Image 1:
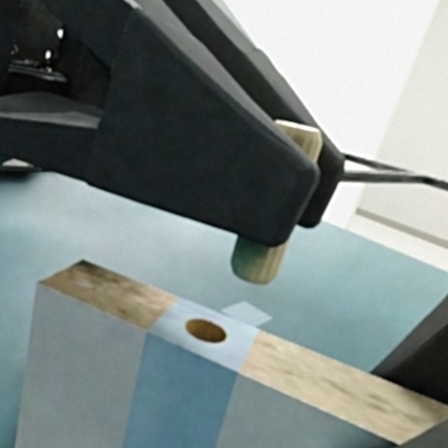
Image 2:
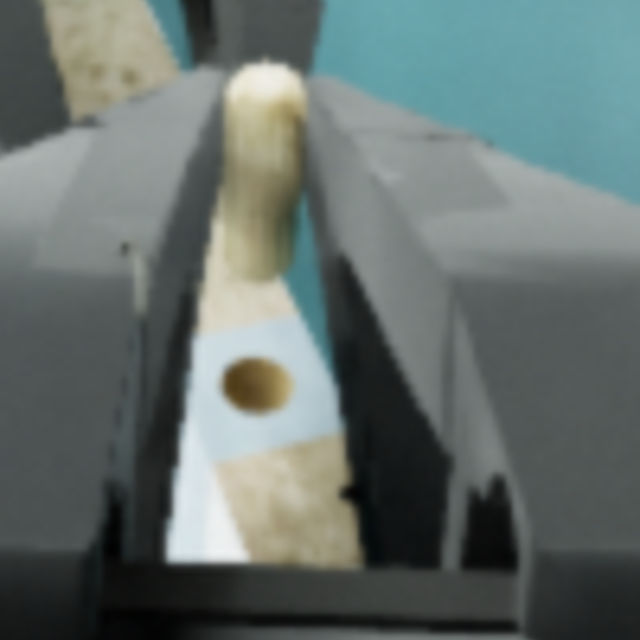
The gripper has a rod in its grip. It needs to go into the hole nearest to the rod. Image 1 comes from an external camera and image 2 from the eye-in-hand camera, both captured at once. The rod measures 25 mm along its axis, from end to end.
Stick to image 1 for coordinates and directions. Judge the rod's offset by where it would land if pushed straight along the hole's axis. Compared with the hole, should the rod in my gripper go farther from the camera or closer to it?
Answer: It should go farther from the camera.

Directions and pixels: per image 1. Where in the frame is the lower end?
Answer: (250, 275)

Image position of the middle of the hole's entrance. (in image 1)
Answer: (205, 330)

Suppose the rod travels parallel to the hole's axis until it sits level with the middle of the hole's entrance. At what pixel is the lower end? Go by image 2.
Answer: (253, 351)

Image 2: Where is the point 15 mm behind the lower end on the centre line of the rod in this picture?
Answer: (263, 157)

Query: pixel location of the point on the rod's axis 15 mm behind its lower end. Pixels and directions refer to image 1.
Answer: (277, 189)

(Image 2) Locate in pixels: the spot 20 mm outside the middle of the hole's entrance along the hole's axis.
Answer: (263, 252)

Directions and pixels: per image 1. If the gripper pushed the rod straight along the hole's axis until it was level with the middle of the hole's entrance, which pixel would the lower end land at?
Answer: (228, 344)

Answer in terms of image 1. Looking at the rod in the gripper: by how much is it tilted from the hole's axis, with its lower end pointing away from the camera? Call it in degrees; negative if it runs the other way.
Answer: 0

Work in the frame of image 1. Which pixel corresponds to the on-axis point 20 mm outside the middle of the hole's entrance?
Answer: (236, 229)

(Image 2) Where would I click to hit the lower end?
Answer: (257, 262)

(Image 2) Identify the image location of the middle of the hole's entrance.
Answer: (256, 385)
